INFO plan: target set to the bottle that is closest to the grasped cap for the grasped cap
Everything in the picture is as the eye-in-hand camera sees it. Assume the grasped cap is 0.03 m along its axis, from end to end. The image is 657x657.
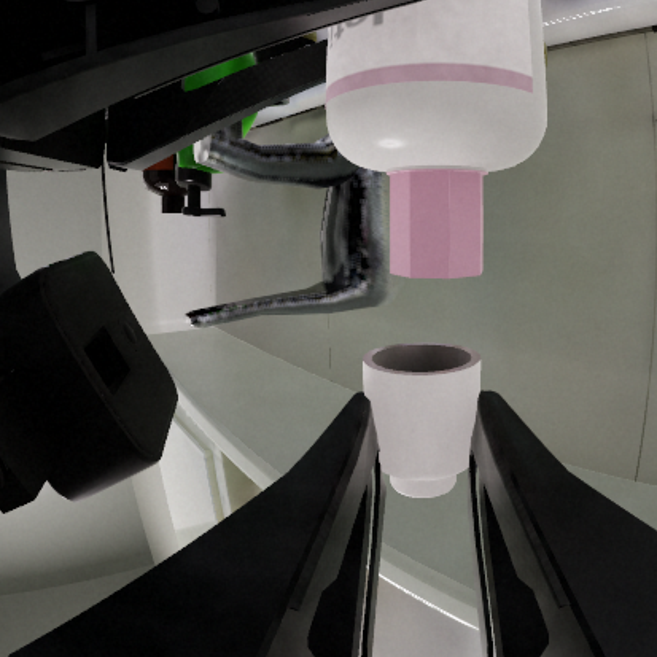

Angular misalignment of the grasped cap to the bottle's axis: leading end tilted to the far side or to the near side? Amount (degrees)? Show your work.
Leading end at (421, 357)
20 mm back along its center line: (422, 445)
If it were straight, that would be at (422, 445)
The difference has a component of 0.5 px to the near side
At about 2.11 px/mm, that's 0.5 / 2.11 = 0.2 mm
Its rear end leans asin(0.2 / 20) = 1° that way, so its leading end points to the far side
Answer: Far side, 1°
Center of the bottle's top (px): (437, 272)
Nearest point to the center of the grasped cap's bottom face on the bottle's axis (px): (437, 356)
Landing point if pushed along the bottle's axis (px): (421, 273)
